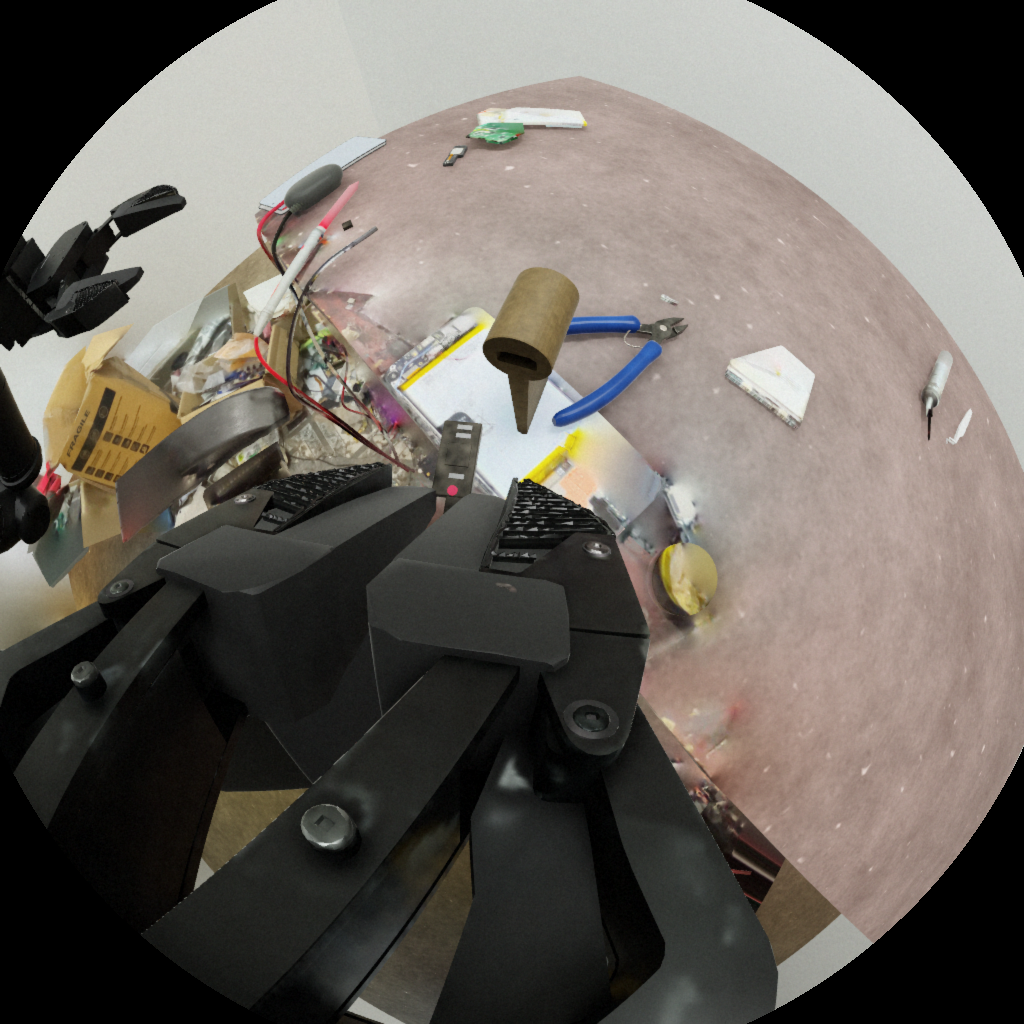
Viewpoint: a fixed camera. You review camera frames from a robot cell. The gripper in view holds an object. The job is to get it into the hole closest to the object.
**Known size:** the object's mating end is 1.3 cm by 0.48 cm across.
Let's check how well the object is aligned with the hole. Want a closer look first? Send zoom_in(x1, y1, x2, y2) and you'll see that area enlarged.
zoom_in(340, 280, 620, 560)
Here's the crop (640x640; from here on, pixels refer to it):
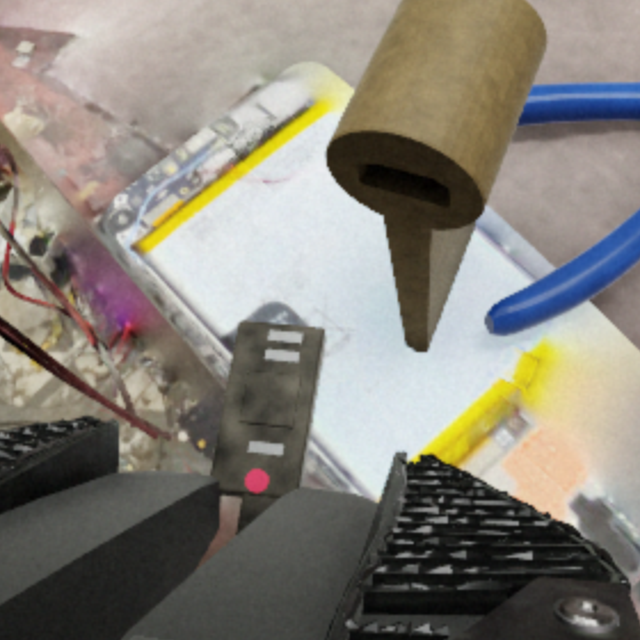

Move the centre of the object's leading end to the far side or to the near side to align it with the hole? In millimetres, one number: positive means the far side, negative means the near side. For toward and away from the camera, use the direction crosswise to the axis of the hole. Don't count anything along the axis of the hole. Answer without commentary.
0.3

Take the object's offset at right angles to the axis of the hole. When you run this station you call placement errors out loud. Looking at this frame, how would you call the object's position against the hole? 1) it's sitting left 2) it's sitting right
1

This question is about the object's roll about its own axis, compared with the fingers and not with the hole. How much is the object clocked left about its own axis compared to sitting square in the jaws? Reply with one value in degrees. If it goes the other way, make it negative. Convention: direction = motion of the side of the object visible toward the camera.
0

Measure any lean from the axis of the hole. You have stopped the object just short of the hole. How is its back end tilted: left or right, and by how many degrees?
Right, 12°

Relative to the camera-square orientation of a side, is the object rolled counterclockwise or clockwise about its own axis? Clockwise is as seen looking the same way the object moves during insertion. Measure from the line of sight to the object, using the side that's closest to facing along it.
Counterclockwise

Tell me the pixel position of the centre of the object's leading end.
x=283, y=327

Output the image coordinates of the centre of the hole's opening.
x=403, y=183

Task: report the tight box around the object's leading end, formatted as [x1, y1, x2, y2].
[240, 319, 326, 336]

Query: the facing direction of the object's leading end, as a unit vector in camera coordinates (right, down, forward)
[0.13, -0.98, 0.16]

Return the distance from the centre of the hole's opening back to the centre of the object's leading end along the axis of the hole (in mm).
31.0

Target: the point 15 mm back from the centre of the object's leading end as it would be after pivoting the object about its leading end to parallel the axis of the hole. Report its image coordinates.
x=244, y=418

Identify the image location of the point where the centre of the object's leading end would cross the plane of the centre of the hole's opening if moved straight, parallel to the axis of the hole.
x=357, y=162
